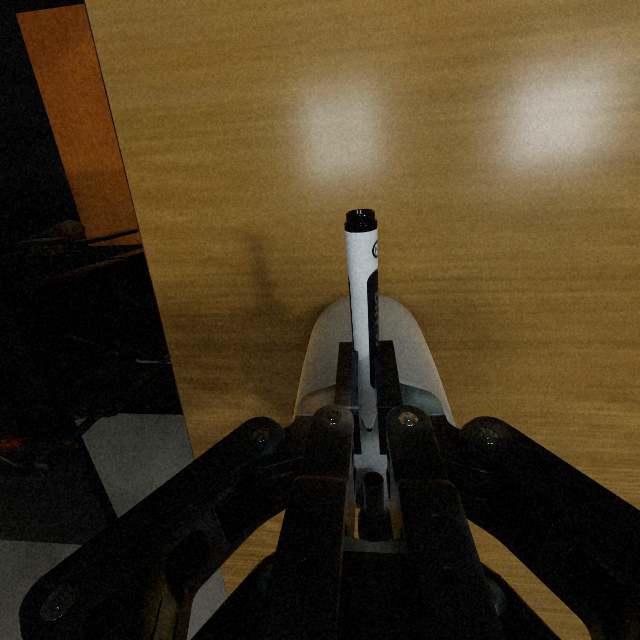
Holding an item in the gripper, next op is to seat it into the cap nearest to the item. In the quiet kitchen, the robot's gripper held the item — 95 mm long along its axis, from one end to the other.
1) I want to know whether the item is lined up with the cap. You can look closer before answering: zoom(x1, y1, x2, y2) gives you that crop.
zoom(310, 380, 450, 520)
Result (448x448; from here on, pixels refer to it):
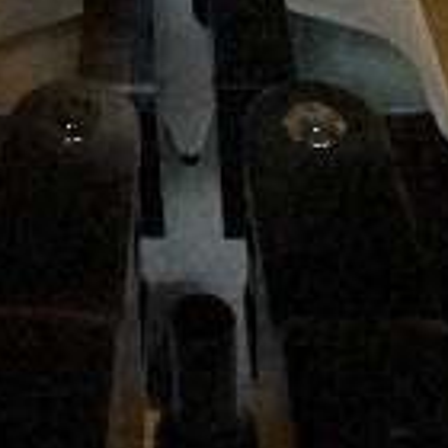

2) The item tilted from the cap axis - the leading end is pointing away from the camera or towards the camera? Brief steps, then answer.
If it were straight, the item would be seen about 50° from end-on
It's seen about 43° from end-on
Its rear end leans 50 - 43 = 7° towards the camera, so its leading end points away from the camera
Final answer: Away

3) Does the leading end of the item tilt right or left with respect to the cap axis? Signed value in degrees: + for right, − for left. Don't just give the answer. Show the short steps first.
Leading end at [190, 167]
20 mm back along its center line: [185, 56]
If it were straight, that would be at [182, 44]
The difference has a component of 2.2 px right
At about 7.67 px/mm, that's 2.2 / 7.67 = 0.3 mm
Its rear end leans asin(0.3 / 20) = 1° that way, so its leading end points left
Final answer: -1

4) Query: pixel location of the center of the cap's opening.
[202, 317]

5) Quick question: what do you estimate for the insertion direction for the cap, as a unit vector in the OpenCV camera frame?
[0.10, 0.93, 0.35]

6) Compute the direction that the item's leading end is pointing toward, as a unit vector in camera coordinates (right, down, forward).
[0.10, 0.88, 0.47]

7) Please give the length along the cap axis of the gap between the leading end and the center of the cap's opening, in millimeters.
27.3 mm

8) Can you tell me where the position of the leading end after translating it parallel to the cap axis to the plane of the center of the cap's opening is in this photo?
[199, 316]

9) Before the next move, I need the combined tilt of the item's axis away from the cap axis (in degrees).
7 deg
